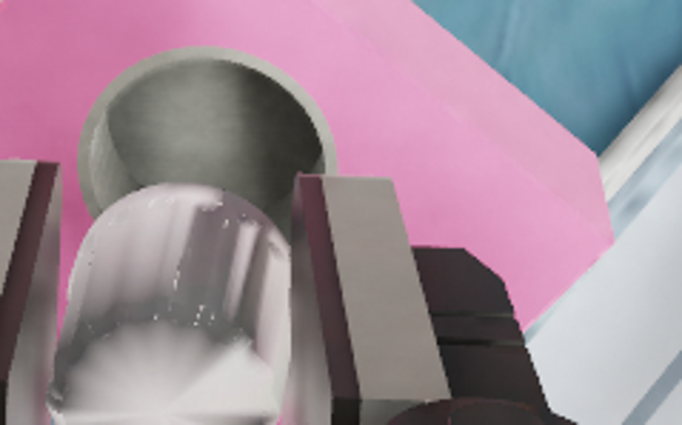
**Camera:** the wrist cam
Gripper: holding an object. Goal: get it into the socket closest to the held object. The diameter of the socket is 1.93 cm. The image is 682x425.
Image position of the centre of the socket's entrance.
(207, 168)

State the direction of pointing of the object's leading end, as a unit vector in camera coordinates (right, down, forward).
[0.09, -0.20, 0.98]

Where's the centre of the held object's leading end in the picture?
(186, 290)

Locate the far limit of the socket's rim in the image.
(187, 273)

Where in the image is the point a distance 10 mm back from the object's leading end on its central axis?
(173, 354)

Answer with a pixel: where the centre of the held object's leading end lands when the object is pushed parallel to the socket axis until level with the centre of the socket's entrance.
(205, 186)

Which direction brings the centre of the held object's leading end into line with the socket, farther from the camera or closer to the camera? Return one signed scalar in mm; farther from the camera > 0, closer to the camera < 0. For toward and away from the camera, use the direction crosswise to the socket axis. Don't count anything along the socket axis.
-1.6

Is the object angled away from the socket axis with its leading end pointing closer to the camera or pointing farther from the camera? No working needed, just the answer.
farther

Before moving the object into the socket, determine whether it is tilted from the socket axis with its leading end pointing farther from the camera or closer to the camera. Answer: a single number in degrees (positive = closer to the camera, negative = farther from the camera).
-3

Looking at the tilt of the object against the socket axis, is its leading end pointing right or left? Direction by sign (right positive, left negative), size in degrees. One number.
1

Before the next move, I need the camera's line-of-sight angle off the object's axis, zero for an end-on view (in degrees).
26

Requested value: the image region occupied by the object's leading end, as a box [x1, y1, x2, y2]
[72, 182, 301, 396]
